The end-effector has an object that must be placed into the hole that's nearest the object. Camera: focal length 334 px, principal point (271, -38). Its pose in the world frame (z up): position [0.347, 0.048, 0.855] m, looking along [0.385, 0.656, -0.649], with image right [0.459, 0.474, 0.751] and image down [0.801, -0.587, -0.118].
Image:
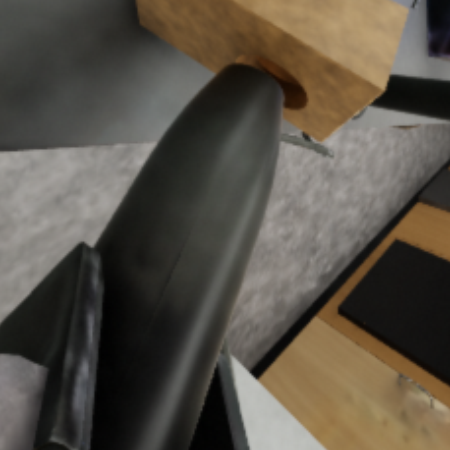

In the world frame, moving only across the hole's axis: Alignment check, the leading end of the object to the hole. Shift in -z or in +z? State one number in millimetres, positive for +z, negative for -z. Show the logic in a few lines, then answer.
Move right ≈ 5.6 mm, along [0.73, 0.00, 0.68]
Move away from the camera ≈ 2.7 mm, along [0.68, 0.00, -0.73]
z: 5.6 × 0.68 + 2.7 × -0.73 = 1.8 mm
Answer: +1.8
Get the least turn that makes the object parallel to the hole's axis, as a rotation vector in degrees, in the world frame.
[6, 0, -4]
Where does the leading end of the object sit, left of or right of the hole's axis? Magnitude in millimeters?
Left, 5.6 mm
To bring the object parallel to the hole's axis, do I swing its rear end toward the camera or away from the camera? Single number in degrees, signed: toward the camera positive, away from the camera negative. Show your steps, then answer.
If it were straight, the object would be seen about 67° from end-on
It's seen about 65° from end-on
Its rear end leans 67 - 65 = 2° toward the camera, so its leading end points away from the camera
Answer: -2
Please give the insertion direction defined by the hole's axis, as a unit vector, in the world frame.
[0.00, 1.00, 0.00]
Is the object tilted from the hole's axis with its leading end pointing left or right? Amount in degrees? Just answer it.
Left, 7°
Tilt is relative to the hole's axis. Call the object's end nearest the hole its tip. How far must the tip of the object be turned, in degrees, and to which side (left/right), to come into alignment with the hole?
7 degrees, right
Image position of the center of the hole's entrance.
(270, 83)
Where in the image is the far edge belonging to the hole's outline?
(261, 96)
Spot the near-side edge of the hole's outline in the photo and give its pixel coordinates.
(280, 66)
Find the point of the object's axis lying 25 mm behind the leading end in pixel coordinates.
(223, 148)
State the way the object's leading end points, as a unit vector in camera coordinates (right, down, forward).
[0.36, -0.62, 0.69]
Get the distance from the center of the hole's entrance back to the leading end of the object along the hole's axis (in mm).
4.3 mm
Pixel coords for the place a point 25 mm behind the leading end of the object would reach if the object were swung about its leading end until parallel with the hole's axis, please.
(215, 144)
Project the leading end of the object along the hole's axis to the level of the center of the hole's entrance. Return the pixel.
(259, 72)
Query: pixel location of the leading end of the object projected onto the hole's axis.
(264, 92)
